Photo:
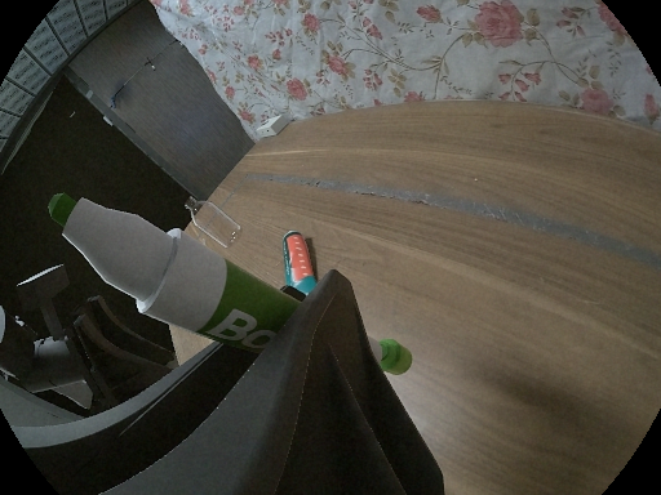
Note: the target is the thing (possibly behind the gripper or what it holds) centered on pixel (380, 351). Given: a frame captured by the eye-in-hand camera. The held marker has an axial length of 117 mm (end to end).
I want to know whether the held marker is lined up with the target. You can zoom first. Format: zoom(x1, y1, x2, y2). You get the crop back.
zoom(300, 280, 430, 410)
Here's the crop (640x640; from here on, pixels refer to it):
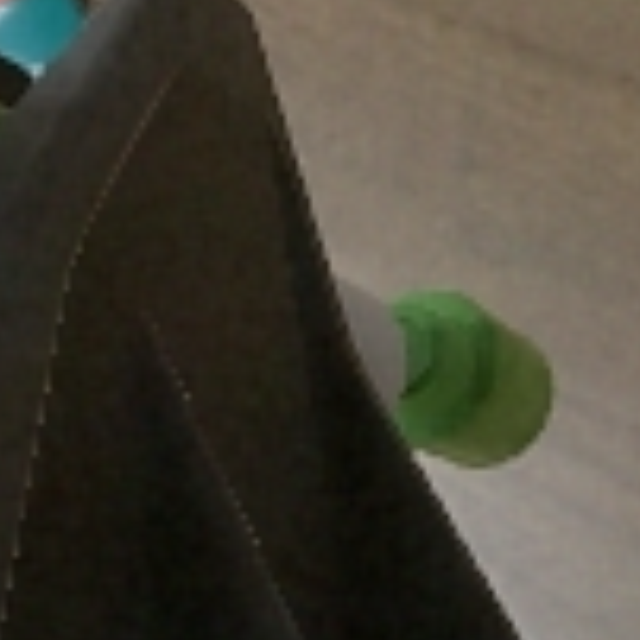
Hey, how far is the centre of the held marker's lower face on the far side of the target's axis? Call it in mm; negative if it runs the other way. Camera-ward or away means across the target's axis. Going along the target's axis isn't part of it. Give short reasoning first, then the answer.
Leading end at [321, 371], target at [399, 352]
Gap along the axis ≈ 10.9 mm
Pushed straight on, it lands at [367, 391]
Its miss has a component of 10.0 px further from the camera
Scale that way ≈ 9.03 px/mm
Offset = 10.0 / 9.03 = 1.1 mm
=> +1.1
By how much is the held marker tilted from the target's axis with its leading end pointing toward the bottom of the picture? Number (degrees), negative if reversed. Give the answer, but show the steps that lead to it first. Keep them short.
Leading end at [321, 371]
10 mm back along its center line: [272, 356]
If it were straight, that would be at [271, 348]
The difference has a component of 6.5 px toward the bottom of the picture
At about 11.64 px/mm, that's 6.5 / 11.64 = 0.6 mm
Its tail end leans asin(0.6 / 10) = 3° that way, so its leading end points toward the top of the picture
=> -3
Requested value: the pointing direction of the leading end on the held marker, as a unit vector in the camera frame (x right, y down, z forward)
[0.52, 0.48, 0.71]
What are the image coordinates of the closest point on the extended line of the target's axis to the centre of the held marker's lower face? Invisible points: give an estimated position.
[355, 329]
